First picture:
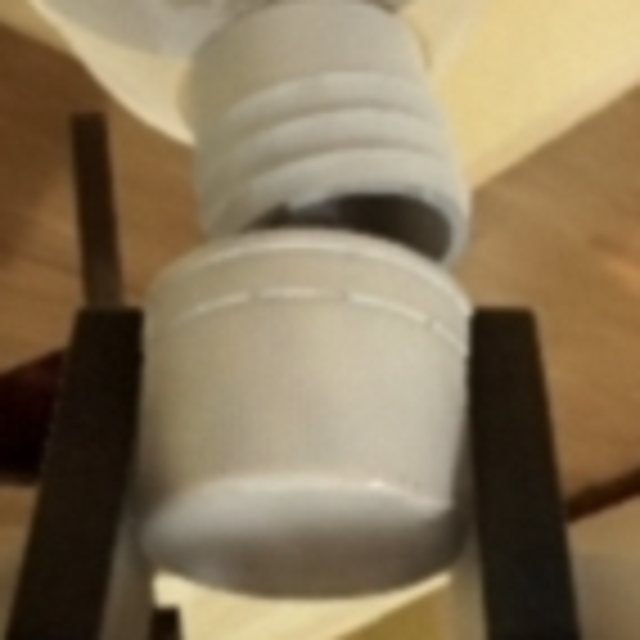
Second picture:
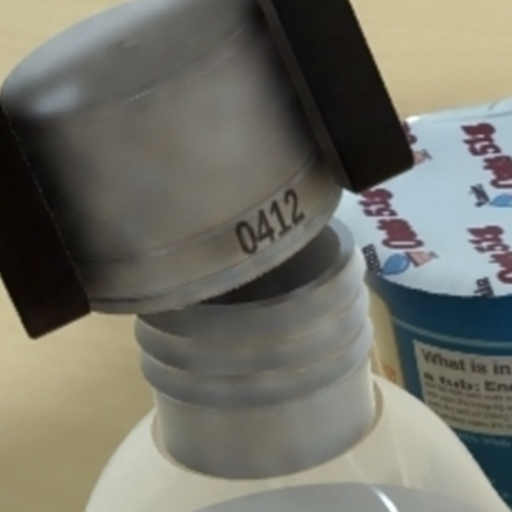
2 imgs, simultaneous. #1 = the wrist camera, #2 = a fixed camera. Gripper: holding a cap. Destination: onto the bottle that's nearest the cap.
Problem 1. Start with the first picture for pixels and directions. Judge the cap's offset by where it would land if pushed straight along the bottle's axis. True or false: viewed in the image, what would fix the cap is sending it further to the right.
True

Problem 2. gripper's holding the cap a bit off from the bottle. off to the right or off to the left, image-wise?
to the left

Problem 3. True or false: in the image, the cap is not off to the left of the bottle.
False

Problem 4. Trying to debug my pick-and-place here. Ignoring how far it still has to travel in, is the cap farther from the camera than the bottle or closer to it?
Farther

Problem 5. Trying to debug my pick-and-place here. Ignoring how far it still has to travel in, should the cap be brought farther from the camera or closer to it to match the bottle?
Closer

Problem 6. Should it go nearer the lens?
Yes

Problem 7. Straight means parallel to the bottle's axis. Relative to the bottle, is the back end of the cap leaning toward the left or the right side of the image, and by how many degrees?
Toward the left side, 11 degrees

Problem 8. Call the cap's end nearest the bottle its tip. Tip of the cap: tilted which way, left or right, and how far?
11° to the right

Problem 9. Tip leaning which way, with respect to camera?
Away from the camera.

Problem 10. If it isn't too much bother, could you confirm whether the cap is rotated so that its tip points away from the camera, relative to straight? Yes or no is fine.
Yes

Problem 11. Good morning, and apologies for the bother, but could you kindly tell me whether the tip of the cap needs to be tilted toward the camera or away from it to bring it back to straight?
Toward
